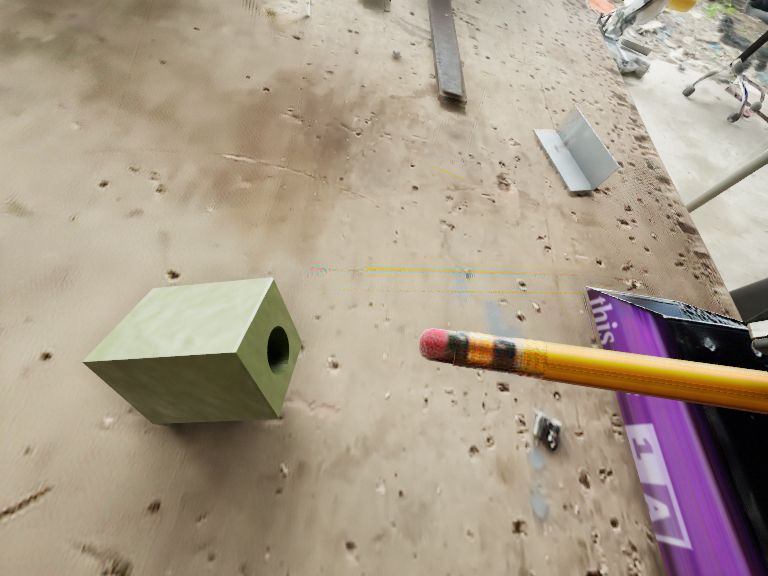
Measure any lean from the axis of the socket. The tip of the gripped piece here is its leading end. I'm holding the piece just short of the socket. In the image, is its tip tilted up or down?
Up

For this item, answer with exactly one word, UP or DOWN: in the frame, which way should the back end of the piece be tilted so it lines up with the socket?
UP
